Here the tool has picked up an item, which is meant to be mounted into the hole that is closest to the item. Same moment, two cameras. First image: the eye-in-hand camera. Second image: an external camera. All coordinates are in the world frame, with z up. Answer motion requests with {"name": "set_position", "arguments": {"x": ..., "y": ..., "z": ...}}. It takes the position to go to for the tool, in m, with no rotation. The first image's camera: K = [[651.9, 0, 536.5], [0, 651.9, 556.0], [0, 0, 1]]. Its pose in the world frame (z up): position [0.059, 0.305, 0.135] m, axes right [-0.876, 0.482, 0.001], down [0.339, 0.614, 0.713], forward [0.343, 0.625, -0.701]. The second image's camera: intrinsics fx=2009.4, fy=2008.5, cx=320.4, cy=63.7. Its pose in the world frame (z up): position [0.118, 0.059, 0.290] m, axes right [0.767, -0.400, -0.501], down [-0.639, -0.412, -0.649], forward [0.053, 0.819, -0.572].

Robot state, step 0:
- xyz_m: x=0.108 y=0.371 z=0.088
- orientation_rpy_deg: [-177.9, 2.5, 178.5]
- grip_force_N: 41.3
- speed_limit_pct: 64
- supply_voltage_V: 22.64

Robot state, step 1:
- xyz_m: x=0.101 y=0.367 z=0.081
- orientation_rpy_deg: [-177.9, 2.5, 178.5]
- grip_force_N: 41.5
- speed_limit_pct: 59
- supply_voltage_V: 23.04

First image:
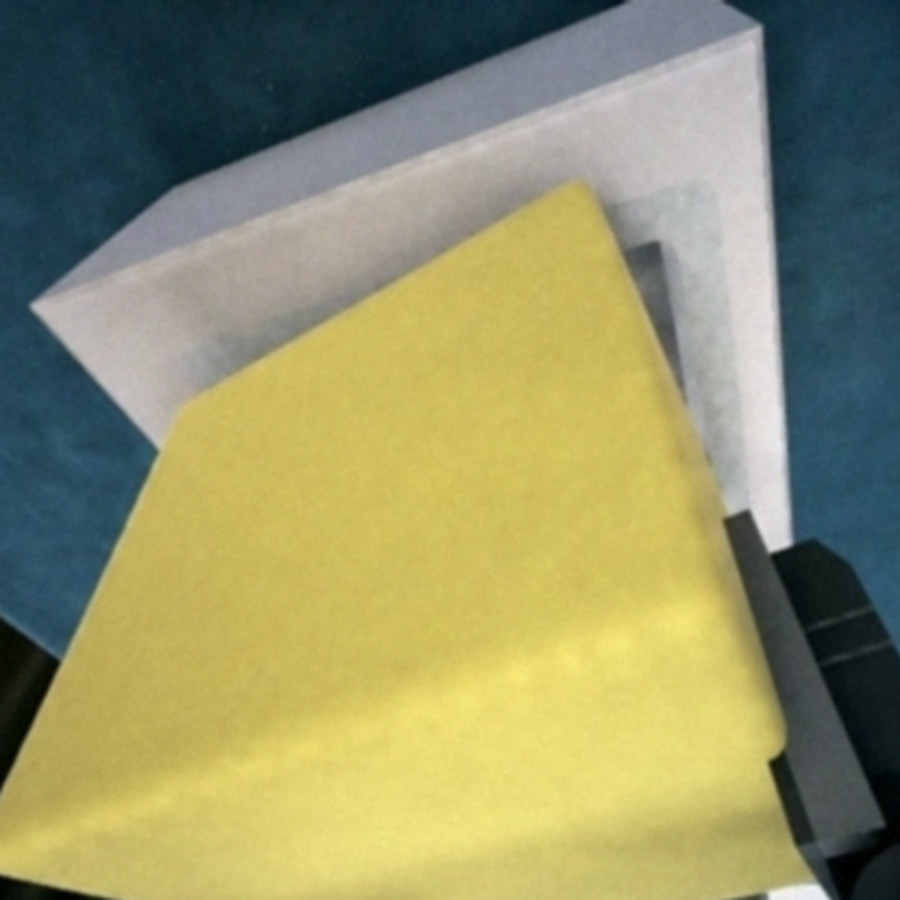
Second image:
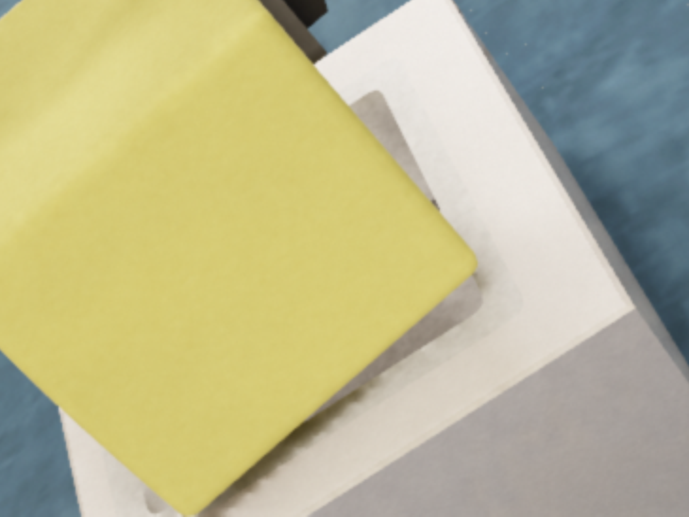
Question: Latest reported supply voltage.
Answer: 23.04 V
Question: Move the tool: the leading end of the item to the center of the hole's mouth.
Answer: {"name": "set_position", "arguments": {"x": 0.102, "y": 0.379, "z": 0.076}}
